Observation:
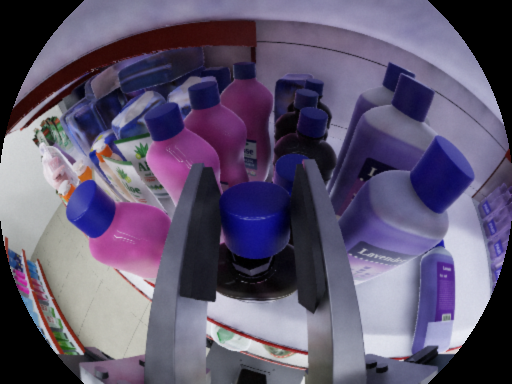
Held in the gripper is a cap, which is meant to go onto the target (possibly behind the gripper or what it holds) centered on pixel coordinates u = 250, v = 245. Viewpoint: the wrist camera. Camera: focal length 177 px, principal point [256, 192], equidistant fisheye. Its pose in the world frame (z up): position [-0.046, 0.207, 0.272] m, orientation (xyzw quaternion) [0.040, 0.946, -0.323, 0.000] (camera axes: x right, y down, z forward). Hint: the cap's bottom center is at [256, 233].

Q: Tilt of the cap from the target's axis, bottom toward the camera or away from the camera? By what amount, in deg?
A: 23 degrees toward
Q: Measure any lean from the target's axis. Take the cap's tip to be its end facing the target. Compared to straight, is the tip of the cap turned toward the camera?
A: Yes
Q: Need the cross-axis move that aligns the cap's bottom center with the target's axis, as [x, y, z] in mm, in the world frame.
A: [3.3, 2.1, 0.0]
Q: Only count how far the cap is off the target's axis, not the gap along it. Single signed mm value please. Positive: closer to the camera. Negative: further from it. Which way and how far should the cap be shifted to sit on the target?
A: 2.0
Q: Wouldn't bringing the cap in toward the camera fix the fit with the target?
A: Yes
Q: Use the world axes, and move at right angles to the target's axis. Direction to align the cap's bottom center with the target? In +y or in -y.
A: +y
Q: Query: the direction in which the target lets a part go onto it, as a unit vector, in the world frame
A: [0.00, 0.00, -1.00]
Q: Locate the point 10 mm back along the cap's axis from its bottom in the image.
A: [255, 215]
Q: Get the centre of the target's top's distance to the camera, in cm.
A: 8.4 cm
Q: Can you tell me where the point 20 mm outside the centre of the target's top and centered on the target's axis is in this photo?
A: [247, 227]
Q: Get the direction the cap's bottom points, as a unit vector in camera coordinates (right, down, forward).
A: [0.04, 0.87, 0.49]
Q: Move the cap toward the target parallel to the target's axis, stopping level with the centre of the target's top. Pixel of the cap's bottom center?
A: [257, 241]
